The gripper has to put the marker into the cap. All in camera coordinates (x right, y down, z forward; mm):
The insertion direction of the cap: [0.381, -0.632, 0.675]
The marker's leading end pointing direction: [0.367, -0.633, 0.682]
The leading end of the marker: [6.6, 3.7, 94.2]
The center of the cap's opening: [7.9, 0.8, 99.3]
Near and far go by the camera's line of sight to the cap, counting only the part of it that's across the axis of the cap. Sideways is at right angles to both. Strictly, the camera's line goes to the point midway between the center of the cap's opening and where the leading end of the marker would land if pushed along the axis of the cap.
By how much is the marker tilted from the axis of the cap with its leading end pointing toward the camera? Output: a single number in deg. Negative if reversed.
0
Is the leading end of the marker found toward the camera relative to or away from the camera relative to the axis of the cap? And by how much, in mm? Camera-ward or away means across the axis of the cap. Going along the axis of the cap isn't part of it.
toward, 1.6 mm
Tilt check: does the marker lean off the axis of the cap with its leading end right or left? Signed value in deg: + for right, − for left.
-1
